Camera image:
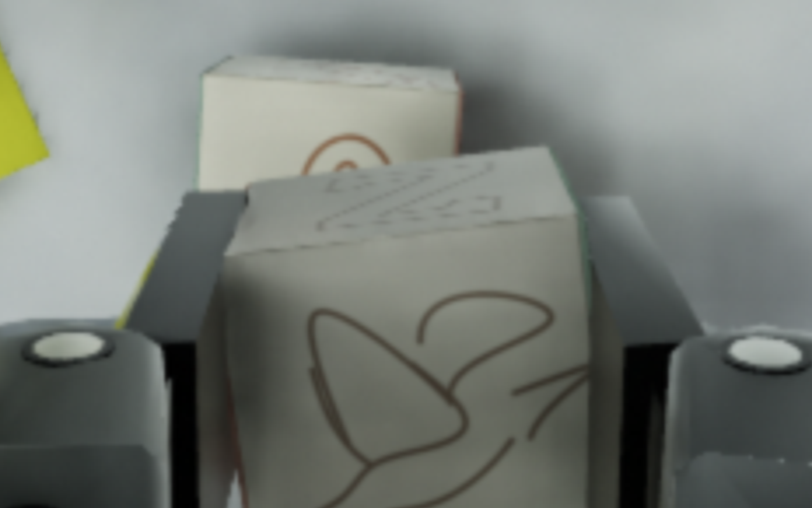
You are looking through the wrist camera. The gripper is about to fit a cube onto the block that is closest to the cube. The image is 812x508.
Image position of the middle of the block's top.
(323, 208)

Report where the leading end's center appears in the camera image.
(417, 306)

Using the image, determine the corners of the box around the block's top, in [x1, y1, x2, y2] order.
[184, 71, 465, 344]

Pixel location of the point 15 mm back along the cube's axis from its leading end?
(417, 354)

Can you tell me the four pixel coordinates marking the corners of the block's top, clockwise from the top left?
(198, 71), (465, 89), (446, 344), (184, 325)

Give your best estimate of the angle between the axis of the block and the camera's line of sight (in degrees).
11

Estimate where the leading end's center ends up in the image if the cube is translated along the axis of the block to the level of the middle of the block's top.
(416, 258)

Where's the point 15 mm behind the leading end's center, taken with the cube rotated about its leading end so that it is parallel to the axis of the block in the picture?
(418, 346)

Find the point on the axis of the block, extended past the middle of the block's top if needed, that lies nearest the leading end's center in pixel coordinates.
(309, 249)

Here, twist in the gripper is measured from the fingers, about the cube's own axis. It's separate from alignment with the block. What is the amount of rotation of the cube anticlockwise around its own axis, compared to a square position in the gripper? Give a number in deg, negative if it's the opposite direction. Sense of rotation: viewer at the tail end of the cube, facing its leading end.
+8

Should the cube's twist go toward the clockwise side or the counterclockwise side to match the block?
clockwise

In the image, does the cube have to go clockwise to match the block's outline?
Yes.

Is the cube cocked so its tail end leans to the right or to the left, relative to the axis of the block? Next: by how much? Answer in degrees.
0°

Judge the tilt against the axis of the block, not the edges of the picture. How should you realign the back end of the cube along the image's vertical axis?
Tilt it up

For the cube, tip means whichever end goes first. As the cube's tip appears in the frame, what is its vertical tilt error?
Tip tilted up

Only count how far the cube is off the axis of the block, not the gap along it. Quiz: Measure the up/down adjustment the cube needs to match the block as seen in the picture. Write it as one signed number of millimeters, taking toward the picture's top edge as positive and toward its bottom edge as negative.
+6 mm

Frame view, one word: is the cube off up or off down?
down

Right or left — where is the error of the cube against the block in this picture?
Right
